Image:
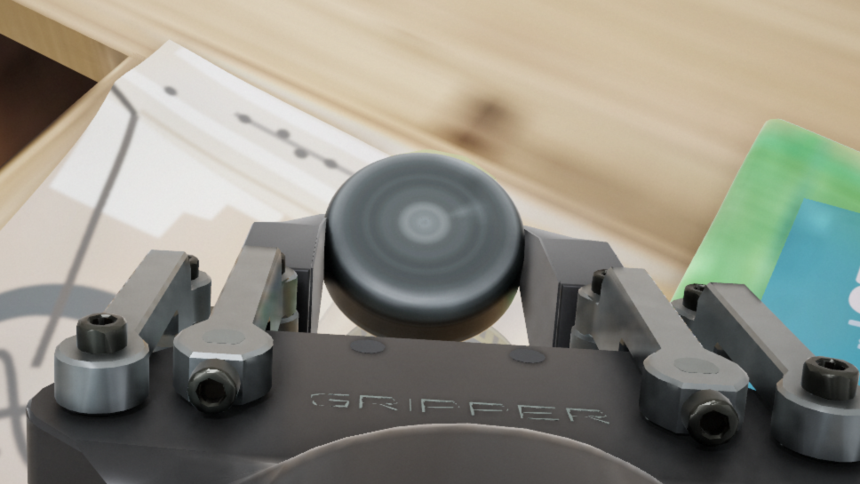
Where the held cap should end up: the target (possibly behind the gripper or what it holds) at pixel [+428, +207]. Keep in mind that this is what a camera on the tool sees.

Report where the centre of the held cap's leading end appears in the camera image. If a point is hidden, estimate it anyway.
(420, 261)

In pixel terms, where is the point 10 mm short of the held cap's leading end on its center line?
(423, 232)

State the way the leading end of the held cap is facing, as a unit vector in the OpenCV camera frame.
[0.00, 0.63, 0.78]

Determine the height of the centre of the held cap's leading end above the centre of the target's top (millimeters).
9 mm

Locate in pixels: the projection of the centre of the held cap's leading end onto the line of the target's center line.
(428, 181)

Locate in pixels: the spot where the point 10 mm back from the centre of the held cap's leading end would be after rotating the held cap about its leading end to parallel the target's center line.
(420, 230)

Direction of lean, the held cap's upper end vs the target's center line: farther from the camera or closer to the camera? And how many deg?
closer, 3 deg

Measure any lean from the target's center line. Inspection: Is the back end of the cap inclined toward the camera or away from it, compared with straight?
The back end is inclined 3° toward the camera.

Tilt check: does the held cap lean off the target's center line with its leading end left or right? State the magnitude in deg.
left, 3 deg

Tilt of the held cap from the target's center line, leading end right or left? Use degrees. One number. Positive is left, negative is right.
3

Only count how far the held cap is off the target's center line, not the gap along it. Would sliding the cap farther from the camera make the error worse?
No

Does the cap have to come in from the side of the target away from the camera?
No

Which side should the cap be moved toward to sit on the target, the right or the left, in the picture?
right

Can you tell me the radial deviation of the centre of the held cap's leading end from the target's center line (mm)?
22 mm
